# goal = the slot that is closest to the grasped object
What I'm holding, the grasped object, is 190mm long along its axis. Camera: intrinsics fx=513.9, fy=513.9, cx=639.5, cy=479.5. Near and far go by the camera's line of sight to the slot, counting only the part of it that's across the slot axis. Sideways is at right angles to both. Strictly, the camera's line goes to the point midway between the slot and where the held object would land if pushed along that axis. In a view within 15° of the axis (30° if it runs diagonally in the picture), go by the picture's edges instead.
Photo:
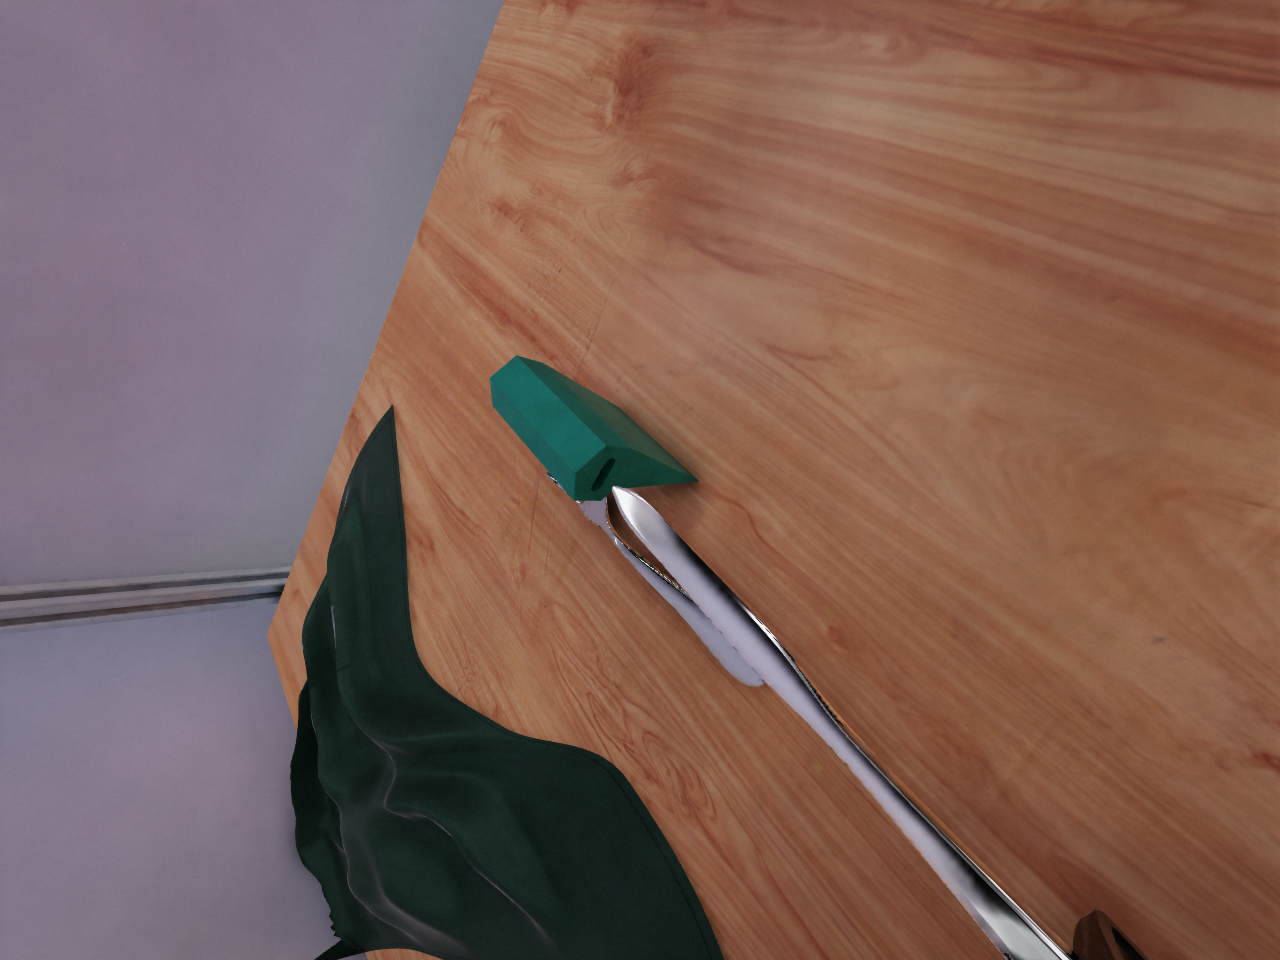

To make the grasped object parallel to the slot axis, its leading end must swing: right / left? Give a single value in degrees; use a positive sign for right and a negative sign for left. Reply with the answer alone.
-1
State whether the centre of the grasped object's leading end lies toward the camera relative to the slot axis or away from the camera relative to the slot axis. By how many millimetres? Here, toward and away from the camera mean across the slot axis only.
4.8 mm toward
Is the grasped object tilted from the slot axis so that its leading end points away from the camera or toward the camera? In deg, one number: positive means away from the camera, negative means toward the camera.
0
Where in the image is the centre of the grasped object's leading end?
(613, 487)
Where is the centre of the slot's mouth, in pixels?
(603, 474)
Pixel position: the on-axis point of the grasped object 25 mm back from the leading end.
(659, 538)
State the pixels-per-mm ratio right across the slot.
2.8
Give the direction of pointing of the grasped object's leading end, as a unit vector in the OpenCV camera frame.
[-0.59, -0.62, 0.51]
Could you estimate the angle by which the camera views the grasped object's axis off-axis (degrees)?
58
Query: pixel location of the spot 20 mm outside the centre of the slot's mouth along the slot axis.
(637, 511)
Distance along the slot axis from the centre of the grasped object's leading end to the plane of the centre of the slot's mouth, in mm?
9.9 mm
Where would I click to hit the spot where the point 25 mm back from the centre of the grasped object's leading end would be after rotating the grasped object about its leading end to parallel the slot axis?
(660, 537)
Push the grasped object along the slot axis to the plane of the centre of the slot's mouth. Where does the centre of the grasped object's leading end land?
(597, 469)
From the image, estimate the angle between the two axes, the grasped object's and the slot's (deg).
1
